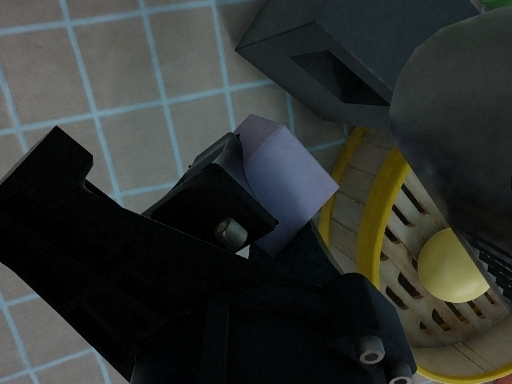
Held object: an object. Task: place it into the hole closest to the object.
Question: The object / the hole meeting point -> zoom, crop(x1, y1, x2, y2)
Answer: crop(170, 0, 450, 280)
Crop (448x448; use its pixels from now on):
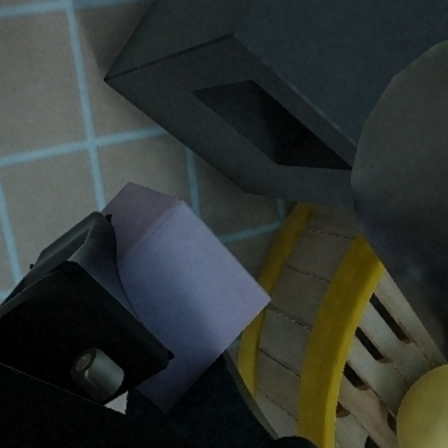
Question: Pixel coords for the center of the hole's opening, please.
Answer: [266, 128]
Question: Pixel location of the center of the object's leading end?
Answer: [197, 235]
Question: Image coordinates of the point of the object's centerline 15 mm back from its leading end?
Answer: [158, 277]
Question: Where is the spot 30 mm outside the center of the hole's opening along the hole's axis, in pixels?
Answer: [206, 220]
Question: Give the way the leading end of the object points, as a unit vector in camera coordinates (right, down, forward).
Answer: [0.68, -0.74, 0.04]
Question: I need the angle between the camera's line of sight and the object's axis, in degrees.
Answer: 79.5
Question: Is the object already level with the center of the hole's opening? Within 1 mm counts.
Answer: No
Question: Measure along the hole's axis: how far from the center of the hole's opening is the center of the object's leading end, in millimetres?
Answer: 36 mm
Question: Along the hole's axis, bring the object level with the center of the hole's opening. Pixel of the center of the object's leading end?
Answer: [274, 118]
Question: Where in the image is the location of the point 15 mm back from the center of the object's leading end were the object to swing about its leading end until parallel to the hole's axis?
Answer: [165, 283]
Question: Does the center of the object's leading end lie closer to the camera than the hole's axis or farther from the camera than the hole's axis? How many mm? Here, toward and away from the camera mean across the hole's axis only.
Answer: 11 mm closer
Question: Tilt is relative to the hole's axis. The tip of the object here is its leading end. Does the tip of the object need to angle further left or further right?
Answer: Further left
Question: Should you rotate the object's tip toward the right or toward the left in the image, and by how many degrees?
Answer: Toward the left, 9.2°
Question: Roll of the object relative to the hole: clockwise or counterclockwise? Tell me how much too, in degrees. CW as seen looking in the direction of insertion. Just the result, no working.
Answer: 3.9° clockwise
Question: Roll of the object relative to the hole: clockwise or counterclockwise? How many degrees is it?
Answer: 3.9° clockwise
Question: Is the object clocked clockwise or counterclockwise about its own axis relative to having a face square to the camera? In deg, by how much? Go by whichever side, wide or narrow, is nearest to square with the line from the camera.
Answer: 25.8° clockwise
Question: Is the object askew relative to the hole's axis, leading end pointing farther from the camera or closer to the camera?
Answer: Farther
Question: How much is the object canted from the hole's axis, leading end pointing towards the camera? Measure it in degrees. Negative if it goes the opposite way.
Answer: -4.8
